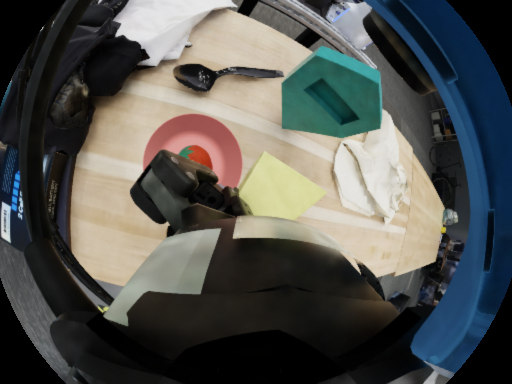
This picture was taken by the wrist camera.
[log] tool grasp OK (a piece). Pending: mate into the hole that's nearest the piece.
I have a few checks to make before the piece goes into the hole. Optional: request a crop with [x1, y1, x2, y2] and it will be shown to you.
[190, 0, 460, 270]
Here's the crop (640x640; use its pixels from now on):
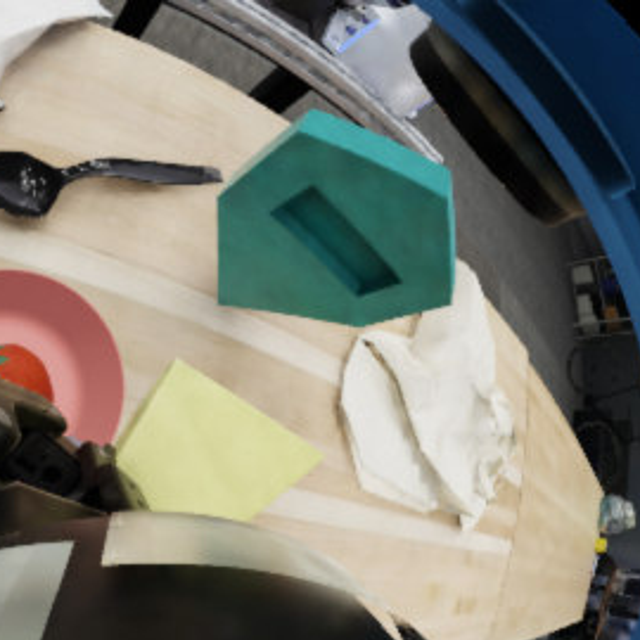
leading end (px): (237, 417)
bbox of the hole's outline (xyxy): [268, 184, 403, 297]
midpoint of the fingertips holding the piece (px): (143, 509)
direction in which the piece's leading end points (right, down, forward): [0.45, -0.86, 0.22]
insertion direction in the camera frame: [0.45, -0.88, 0.18]
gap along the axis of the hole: 121.7 mm
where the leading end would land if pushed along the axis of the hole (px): (319, 231)
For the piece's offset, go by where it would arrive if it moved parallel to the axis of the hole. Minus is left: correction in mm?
12.3 mm
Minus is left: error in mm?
-12.3 mm
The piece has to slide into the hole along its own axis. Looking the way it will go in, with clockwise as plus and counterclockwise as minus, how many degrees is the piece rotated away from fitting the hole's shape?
-11°
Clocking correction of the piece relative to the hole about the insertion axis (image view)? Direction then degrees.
CW 11 deg
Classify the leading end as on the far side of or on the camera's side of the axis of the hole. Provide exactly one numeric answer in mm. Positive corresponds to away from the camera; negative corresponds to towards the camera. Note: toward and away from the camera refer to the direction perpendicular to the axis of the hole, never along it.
-4.8
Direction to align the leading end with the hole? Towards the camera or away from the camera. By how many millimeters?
away, 4.8 mm
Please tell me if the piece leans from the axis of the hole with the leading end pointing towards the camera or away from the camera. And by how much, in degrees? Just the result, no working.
away, 3 deg
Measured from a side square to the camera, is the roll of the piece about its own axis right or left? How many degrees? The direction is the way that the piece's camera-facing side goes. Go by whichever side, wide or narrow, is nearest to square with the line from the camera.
right, 18 deg
